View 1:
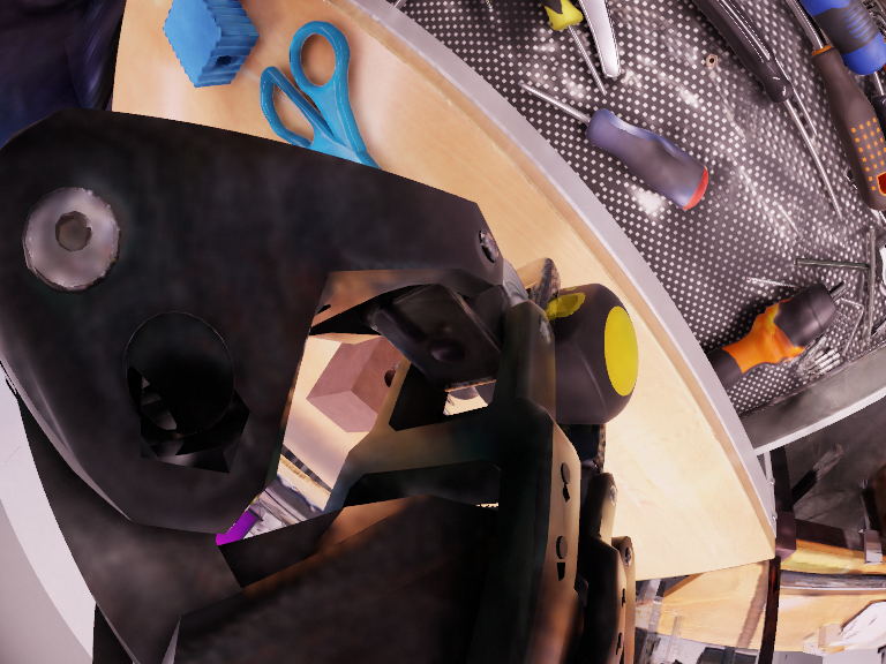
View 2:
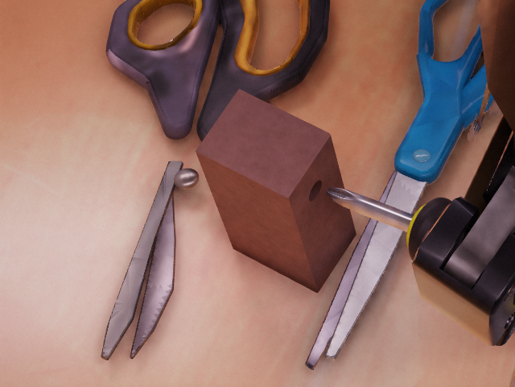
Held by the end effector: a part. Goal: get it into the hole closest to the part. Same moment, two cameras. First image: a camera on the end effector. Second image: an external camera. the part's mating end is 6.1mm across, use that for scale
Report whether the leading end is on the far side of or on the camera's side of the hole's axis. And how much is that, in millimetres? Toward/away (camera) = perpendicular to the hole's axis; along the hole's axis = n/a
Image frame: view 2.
far side, 4 mm
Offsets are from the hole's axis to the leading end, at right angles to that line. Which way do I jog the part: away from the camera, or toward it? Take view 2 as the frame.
toward
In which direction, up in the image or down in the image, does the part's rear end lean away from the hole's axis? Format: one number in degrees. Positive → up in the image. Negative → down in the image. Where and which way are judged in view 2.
4
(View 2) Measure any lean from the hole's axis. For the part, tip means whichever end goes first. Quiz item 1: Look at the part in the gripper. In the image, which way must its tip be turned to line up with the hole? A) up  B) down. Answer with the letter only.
A
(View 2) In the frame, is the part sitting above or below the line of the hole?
Above
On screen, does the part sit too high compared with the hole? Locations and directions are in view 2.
Yes
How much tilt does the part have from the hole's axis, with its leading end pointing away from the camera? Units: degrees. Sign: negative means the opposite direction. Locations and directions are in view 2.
9
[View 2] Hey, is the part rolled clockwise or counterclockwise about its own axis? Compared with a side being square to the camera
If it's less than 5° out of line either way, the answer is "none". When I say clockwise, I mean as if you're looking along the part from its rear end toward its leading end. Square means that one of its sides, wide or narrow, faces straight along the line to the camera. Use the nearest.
clockwise
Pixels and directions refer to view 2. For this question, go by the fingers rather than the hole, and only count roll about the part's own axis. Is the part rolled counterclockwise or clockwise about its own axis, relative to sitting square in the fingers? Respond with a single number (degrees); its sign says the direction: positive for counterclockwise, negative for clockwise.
12
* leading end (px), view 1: (394, 367)
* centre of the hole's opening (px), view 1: (392, 379)
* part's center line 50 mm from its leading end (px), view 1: (483, 361)
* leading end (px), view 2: (328, 191)
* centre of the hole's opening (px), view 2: (315, 190)
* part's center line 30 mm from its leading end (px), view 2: (402, 221)
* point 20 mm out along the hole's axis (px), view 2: (366, 216)
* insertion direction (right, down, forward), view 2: [-0.83, -0.42, 0.36]
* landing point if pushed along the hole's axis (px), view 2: (321, 188)
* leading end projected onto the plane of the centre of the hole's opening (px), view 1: (390, 368)
